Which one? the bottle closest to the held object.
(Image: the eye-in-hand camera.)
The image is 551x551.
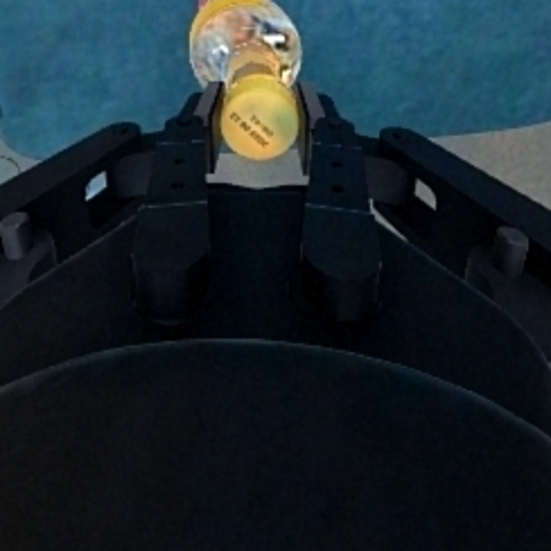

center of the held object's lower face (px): (259, 107)
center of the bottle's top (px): (253, 83)
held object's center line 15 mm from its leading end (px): (259, 124)
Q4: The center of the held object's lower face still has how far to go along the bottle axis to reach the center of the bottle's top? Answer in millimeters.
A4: Unclear at this size: probably 13 to 32 mm. A closer look would help.
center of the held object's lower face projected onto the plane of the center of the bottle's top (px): (254, 89)
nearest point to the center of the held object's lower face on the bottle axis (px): (258, 101)
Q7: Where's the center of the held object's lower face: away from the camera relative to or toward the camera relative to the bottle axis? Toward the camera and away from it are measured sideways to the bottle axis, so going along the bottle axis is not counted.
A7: away
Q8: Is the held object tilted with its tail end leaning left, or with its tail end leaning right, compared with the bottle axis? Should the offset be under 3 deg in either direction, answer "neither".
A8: left
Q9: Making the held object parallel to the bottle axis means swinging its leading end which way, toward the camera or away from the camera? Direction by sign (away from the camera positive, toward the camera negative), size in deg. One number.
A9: -2
